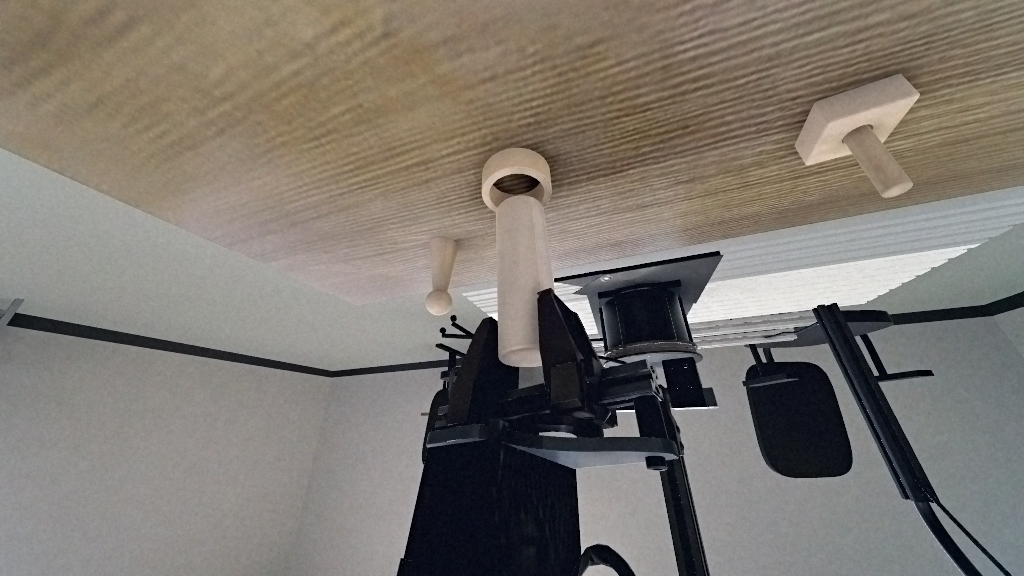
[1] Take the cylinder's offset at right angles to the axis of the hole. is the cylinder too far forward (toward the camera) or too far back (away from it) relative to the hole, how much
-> too far back, 10.4 mm
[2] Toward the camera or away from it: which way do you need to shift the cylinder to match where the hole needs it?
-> Toward
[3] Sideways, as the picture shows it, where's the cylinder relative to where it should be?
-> Too far right
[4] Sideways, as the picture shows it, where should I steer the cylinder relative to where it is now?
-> Further left
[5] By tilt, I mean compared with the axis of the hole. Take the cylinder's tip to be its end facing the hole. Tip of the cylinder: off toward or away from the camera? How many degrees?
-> Away, 6°
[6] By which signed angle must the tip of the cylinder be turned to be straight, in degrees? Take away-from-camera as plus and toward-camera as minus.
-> -6°
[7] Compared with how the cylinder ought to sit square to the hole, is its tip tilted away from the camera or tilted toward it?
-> Away from the camera
